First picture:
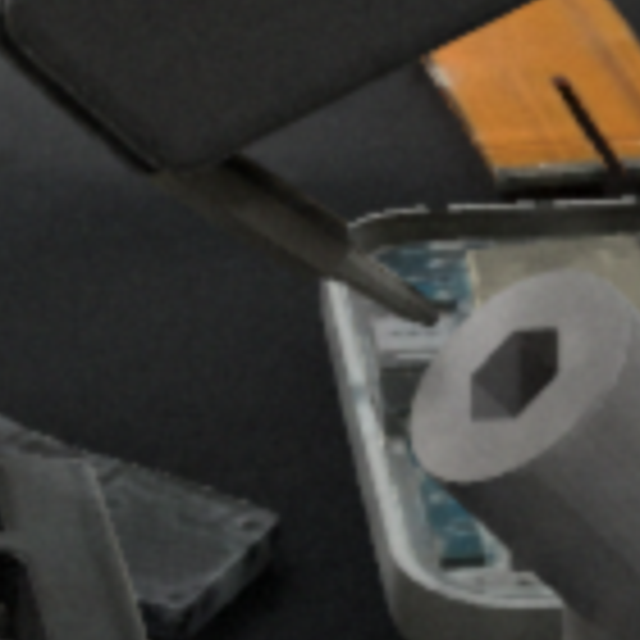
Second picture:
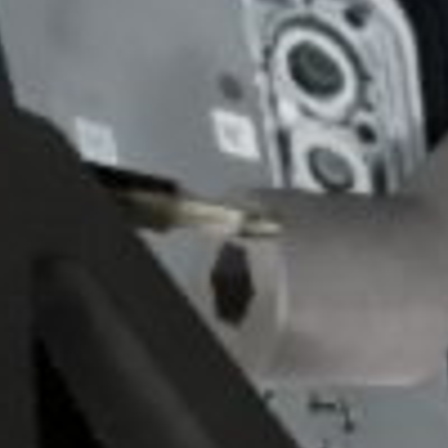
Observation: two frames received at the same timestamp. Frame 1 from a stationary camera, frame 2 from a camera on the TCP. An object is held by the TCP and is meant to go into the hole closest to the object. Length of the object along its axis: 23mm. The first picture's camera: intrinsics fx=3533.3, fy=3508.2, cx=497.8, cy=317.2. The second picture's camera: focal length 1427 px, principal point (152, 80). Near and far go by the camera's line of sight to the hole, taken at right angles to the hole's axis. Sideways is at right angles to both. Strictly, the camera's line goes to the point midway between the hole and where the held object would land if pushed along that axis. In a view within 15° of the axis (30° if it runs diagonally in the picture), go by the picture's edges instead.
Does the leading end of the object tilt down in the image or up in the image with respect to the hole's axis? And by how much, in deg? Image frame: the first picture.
up, 10 deg
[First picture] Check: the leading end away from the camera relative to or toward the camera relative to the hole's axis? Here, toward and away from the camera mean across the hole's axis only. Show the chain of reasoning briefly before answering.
The first picture: leading end at (433, 319), hole at (514, 374)
The second picture: leading end at (276, 230), hole at (231, 284)
Let g be the gap along the axis, d the offset away from the first picture's camera, and s the offset downward in the first picture
s ≈ 1.1 mm
In the first picture it looks 6.1 mm out along the axis: 0.82 g + 0.58 d = 6.1
In the second picture it looks -3.4 mm out along the axis: 0.88 g - 0.45 d + 0.16 s = -3.4
Solving: g = 0.8 mm, d = 9.4 mm
Answer: away
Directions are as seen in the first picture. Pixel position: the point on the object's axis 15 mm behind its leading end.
(260, 209)
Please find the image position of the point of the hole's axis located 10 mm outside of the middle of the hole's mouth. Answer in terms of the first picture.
(417, 278)
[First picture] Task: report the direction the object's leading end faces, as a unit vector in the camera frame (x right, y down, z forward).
[0.69, 0.45, 0.56]
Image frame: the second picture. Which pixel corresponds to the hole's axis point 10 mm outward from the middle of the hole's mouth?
(121, 281)
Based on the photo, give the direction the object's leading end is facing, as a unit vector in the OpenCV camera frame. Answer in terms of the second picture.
[0.91, 0.23, 0.33]
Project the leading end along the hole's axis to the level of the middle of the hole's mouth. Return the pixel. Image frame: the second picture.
(284, 231)
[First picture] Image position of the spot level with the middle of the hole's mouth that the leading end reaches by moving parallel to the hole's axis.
(440, 326)
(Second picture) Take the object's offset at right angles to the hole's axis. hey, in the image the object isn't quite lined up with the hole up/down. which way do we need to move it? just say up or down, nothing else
down
